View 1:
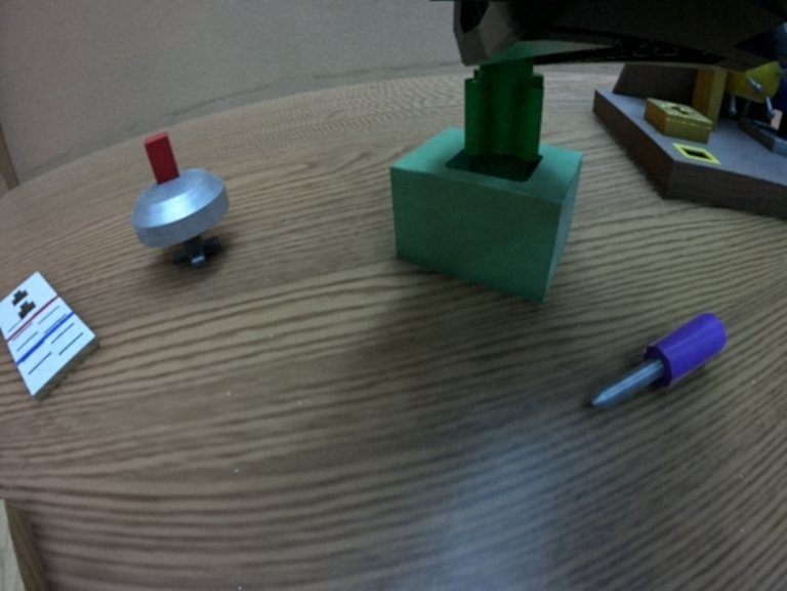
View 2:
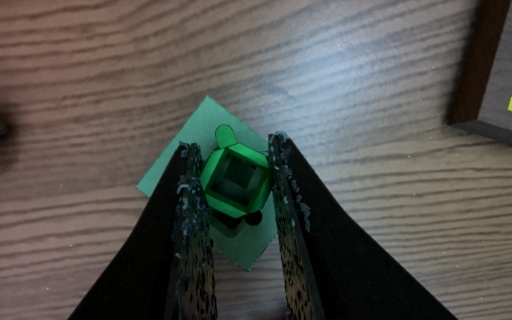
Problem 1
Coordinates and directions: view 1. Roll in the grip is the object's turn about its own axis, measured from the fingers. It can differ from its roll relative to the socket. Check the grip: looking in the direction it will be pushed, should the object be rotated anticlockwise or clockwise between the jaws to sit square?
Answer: It should be rotated anticlockwise between the jaws.
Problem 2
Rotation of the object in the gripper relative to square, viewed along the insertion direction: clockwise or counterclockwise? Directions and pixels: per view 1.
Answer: Clockwise
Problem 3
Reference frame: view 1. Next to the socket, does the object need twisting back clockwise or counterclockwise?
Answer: clockwise
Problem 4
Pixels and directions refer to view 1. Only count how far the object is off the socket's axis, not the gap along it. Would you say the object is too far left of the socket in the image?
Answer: No
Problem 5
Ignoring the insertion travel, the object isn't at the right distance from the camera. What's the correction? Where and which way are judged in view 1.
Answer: Bring it closer to the camera.
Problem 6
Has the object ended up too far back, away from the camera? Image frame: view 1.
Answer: Yes
